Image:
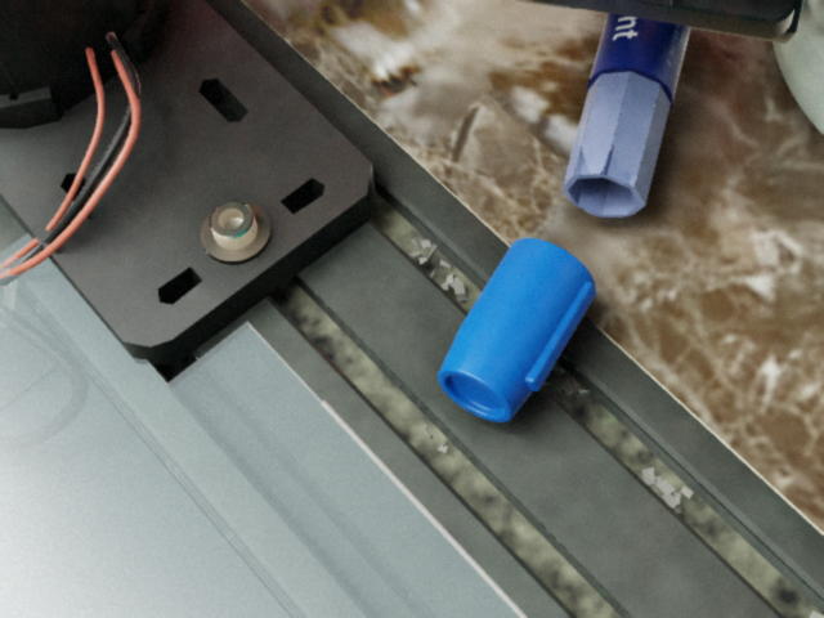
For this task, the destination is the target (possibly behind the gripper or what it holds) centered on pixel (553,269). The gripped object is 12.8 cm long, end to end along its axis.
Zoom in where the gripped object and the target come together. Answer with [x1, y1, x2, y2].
[374, 0, 824, 450]
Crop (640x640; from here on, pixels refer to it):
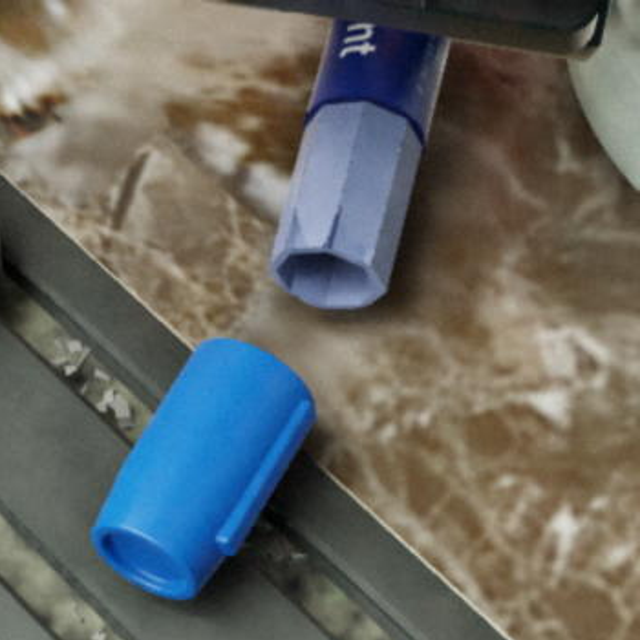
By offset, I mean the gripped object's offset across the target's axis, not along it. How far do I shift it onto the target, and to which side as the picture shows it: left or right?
1 mm to the left
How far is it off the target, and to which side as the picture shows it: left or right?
1 mm to the right
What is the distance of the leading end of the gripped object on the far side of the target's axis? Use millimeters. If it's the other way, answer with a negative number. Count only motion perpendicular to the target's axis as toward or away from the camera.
-3
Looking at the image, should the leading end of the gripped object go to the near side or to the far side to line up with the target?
far side
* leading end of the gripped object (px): (326, 279)
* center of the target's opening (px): (255, 382)
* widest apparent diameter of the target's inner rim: 127 px
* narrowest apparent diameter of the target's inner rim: 60 px
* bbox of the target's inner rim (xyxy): [199, 340, 311, 423]
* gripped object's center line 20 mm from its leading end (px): (354, 174)
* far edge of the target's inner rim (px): (240, 407)
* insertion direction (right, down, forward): [-0.51, 0.76, -0.40]
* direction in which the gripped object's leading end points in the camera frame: [-0.28, 0.87, -0.41]
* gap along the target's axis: 20 mm
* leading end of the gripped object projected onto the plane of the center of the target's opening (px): (266, 377)
